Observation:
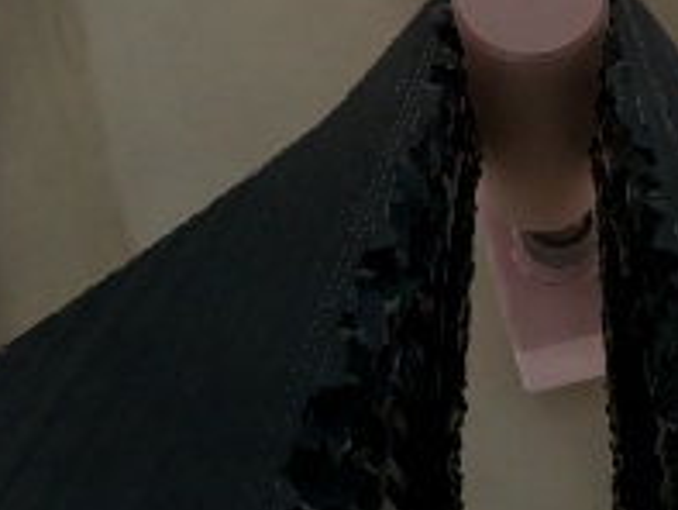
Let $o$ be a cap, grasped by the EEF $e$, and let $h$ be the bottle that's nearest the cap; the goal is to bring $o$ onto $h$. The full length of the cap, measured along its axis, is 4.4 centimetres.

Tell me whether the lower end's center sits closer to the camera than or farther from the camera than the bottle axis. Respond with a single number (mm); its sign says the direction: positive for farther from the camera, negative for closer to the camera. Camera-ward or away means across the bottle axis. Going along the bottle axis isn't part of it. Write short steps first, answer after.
Lower end at [539, 176], bottle at [558, 217]
Gap along the axis ≈ 6.0 mm
Pushed straight on, it lands at [540, 192]
Its miss has a component of 25.5 px farther from the camera
Scale that way ≈ 6.1 px/mm
Offset = 25.5 / 6.1 = 4.2 mm
Final answer: 4.2
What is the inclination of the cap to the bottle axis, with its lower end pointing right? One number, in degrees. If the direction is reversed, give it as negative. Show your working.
Lower end at [539, 176]
30 mm back along its center line: [533, 67]
If it were straight, that would be at [532, 62]
The difference has a component of 0.9 px right
At about 9.09 px/mm, that's 0.9 / 9.09 = 0.1 mm
Its rear end leans asin(0.1 / 30) = 0° that way
Final answer: 0
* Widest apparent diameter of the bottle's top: 72 px
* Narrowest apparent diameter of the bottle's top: 63 px
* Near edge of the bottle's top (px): [560, 250]
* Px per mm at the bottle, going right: 7.1
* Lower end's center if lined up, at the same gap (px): [558, 201]
